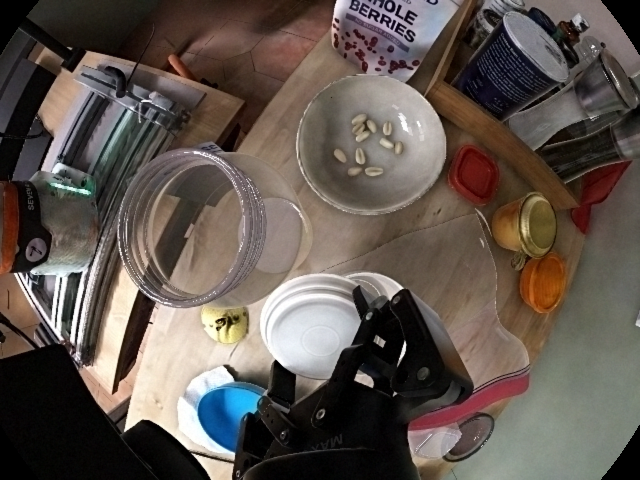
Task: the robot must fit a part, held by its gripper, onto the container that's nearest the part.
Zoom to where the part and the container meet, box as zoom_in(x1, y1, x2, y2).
zoom_in(200, 160, 520, 480)
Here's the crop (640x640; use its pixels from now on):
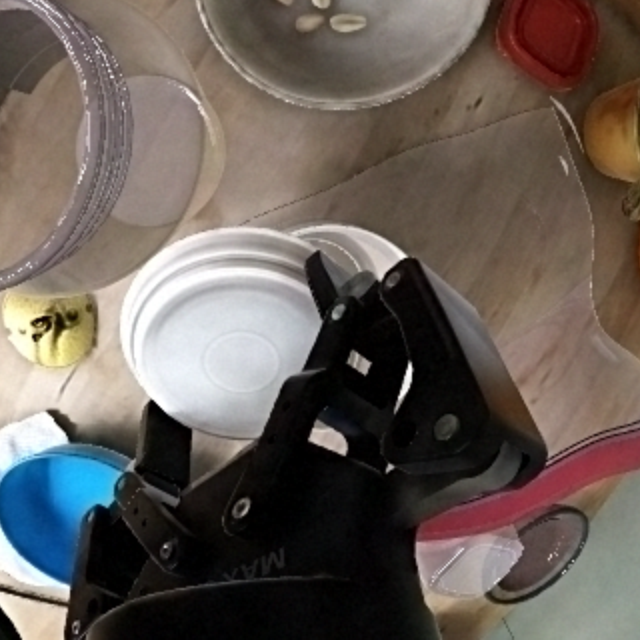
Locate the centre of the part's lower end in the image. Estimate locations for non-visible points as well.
x=244, y=344
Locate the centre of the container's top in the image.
x=329, y=335
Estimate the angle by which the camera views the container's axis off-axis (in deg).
21.4
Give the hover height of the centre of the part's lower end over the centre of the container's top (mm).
12.4
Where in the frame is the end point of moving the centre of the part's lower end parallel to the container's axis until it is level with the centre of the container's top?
x=244, y=334
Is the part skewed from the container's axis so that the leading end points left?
no
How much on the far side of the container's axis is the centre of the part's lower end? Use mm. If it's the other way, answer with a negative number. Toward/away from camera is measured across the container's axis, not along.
-8.8
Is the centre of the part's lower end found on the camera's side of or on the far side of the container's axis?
camera's side
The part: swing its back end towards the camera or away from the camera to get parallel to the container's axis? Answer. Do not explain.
towards
